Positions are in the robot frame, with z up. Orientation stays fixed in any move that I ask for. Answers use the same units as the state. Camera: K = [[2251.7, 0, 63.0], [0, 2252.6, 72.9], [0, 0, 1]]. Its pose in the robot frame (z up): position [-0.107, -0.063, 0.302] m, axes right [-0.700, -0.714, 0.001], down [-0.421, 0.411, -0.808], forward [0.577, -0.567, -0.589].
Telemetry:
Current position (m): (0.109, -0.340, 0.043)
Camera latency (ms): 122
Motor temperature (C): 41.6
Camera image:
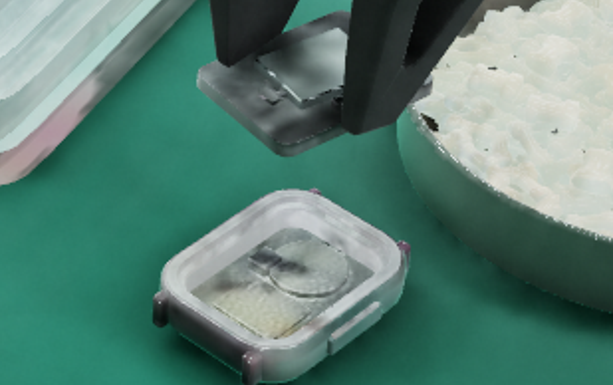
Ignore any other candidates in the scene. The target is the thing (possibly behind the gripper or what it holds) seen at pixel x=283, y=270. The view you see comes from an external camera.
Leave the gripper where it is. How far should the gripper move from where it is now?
(0.000, 0.000, 0.000)

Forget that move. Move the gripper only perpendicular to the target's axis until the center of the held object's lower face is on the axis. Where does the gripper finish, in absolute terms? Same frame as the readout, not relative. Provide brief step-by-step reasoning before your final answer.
Now at (0.109, -0.340, 0.043)
Move by (-0.008, 0.015, 0.000)
x: 0.109 - 0.008 = 0.101
y: -0.340 + 0.015 = -0.325
z: 0.043 + 0.000 = 0.043
So: (0.101, -0.325, 0.043)
